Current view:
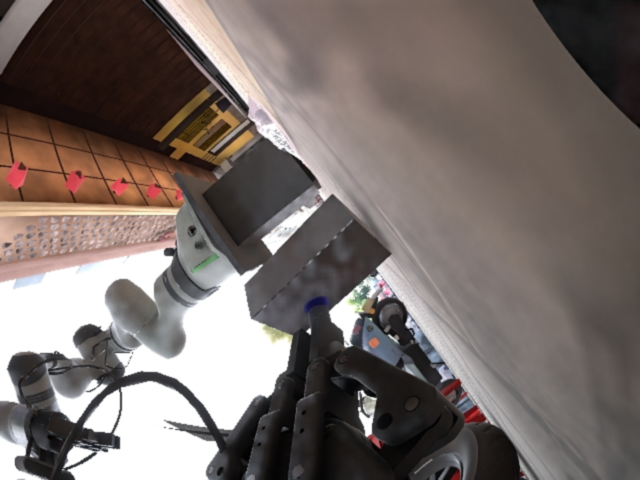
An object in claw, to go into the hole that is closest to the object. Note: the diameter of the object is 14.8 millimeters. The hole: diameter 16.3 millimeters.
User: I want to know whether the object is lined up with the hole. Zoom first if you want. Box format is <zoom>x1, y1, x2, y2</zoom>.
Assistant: <zoom>270, 250, 370, 350</zoom>
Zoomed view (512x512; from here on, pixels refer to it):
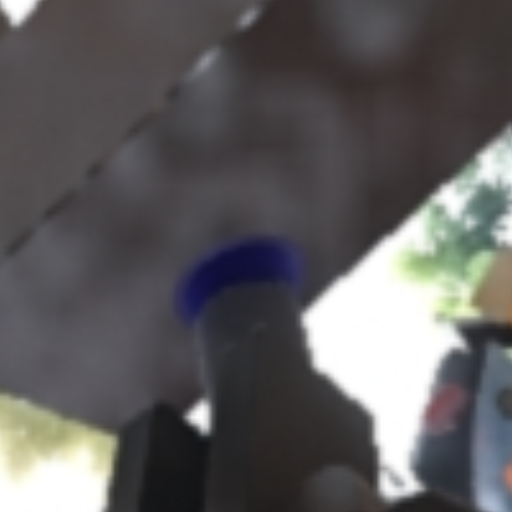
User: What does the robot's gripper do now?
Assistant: Swing the object's tail end 10.8° to the right and 4.0° further from the camera, pivoting on its leading end. Move the object 2 mm nearer to the camera. Then slide it straight in.
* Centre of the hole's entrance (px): [240, 285]
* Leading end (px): [248, 308]
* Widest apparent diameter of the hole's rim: 118 px
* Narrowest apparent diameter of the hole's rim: 74 px
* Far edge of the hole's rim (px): [255, 318]
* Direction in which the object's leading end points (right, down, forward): [-0.13, -0.55, 0.82]
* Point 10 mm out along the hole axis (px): [264, 338]
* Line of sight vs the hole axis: 50.7°
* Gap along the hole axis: 3 mm
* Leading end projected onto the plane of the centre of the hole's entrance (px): [241, 293]
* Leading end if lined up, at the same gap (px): [247, 301]
